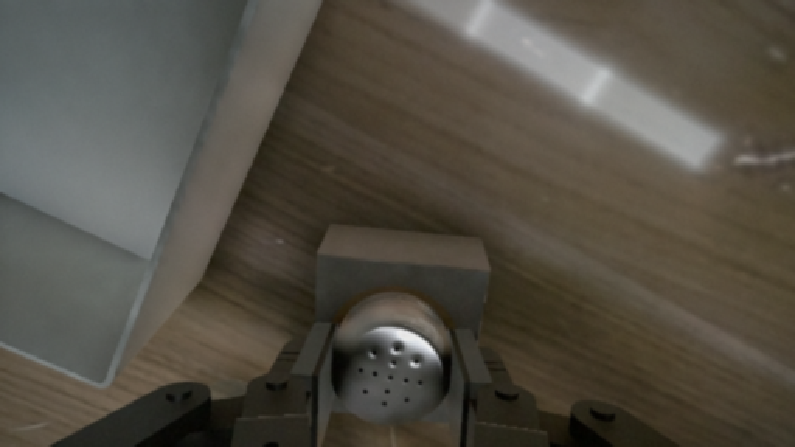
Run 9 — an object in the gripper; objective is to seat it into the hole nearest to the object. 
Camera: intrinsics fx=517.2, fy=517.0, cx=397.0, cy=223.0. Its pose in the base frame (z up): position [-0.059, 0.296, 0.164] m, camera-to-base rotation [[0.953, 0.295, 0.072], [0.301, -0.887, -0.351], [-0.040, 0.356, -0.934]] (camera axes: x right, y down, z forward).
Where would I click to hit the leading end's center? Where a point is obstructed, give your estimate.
(392, 344)
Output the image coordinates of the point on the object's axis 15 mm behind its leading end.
(391, 367)
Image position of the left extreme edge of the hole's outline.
(337, 338)
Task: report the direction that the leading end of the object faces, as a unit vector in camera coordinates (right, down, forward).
[0.02, -0.20, 0.98]
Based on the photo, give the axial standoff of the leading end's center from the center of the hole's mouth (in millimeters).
6 mm
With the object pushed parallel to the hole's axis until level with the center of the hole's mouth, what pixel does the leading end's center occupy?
(393, 333)
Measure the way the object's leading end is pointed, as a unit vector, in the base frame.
[0.03, -0.17, -0.99]
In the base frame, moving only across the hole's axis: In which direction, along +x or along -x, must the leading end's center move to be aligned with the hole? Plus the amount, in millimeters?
+x, 1 mm
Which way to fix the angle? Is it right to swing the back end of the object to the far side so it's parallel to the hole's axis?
yes
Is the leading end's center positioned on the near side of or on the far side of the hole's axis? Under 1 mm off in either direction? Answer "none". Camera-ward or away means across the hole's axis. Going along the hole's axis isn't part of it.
near side
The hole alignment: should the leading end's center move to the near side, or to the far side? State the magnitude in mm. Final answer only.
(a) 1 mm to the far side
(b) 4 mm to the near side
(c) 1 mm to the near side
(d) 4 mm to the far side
d
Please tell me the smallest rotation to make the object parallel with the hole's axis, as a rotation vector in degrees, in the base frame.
[10, 2, 0]
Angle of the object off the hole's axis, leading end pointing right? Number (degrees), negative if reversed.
-1
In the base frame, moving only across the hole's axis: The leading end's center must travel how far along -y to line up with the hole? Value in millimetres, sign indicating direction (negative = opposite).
+4
